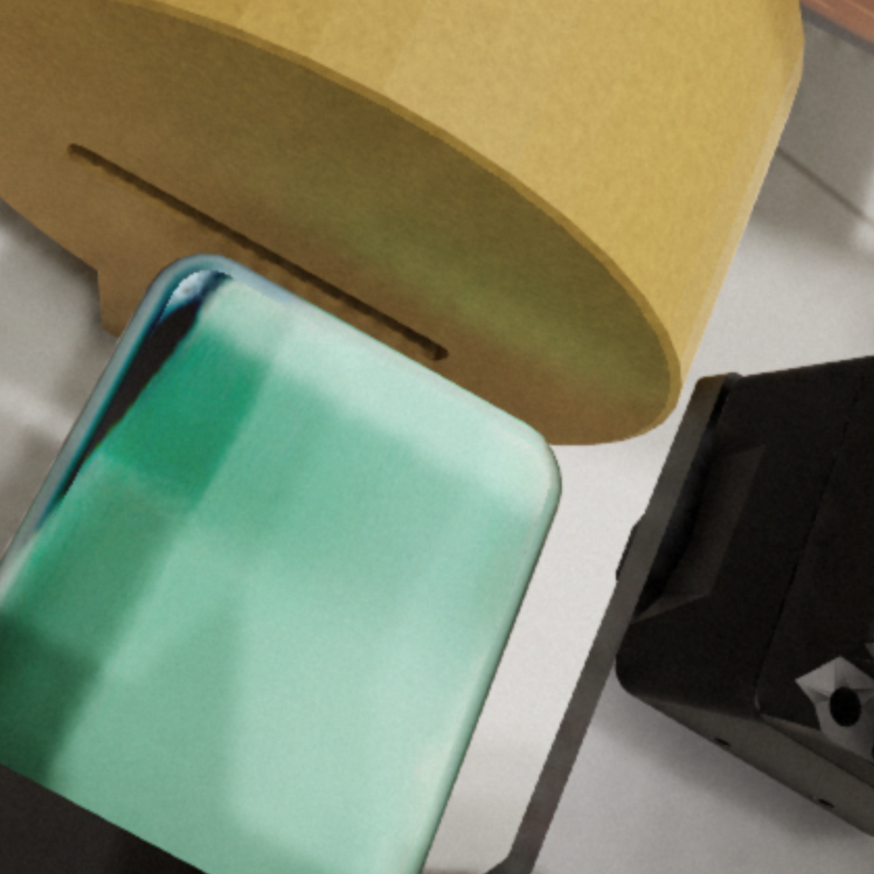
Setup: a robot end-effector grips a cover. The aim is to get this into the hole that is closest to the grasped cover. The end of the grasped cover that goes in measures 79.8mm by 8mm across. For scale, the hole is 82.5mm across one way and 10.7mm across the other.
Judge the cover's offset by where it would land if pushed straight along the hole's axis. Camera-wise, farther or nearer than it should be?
Nearer

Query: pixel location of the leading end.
[378, 344]

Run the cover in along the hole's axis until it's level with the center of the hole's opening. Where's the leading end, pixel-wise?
[401, 294]

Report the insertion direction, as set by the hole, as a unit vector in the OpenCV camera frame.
[0.45, -0.86, 0.26]

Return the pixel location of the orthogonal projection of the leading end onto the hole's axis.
[235, 300]

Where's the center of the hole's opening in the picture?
[258, 254]

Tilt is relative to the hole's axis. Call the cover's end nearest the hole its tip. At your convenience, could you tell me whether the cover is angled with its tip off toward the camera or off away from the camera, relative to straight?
Away

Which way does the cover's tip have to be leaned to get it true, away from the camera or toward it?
Toward

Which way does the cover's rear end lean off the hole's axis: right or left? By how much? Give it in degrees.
0°

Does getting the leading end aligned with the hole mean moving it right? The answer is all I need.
No

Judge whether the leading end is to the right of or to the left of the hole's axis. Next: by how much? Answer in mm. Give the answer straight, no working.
Right, 26.4 mm

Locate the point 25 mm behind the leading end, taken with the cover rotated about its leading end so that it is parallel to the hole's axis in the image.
[318, 473]
